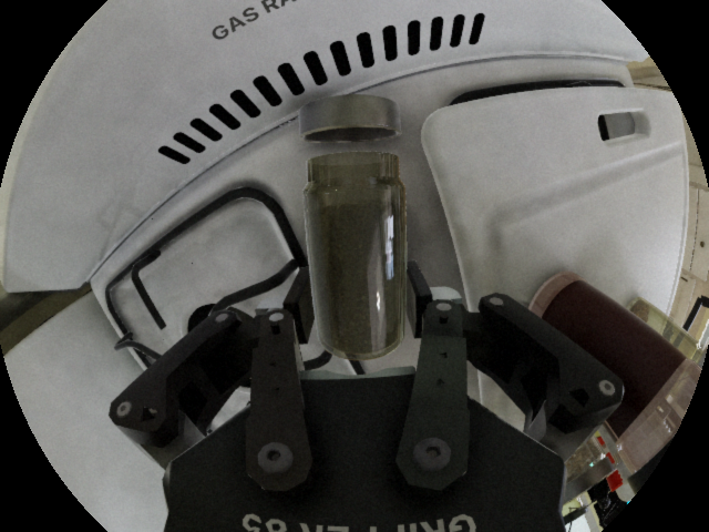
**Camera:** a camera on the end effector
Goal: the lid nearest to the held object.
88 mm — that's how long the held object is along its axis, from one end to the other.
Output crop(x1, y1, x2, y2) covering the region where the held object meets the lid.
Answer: crop(150, 10, 530, 390)
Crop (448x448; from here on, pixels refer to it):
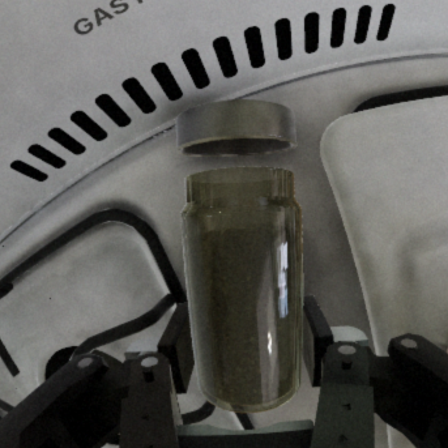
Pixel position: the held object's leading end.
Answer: (239, 175)
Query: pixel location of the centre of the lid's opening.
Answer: (236, 148)
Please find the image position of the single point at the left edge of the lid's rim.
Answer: (182, 152)
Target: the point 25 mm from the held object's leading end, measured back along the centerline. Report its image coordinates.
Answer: (242, 241)
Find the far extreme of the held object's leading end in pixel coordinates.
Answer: (239, 182)
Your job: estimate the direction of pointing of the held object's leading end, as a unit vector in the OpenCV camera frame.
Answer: [-0.05, -0.96, -0.27]
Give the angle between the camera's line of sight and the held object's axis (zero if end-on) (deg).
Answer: 81°
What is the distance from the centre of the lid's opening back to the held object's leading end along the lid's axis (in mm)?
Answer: 11.1 mm
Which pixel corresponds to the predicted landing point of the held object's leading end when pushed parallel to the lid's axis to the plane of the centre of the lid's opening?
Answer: (237, 146)
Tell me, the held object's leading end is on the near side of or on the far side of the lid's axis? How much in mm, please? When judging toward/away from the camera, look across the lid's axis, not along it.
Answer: Hard to tell from this view: probably between 10.0 mm to the near side and 4.0 mm to the far side. I'd look again from closer, or from another side.
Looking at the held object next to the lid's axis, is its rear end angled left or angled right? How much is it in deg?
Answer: 0°
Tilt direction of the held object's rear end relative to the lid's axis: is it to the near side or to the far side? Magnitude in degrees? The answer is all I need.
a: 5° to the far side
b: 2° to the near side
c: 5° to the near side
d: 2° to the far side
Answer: c
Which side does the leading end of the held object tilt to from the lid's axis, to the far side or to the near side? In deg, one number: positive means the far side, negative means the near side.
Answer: 5
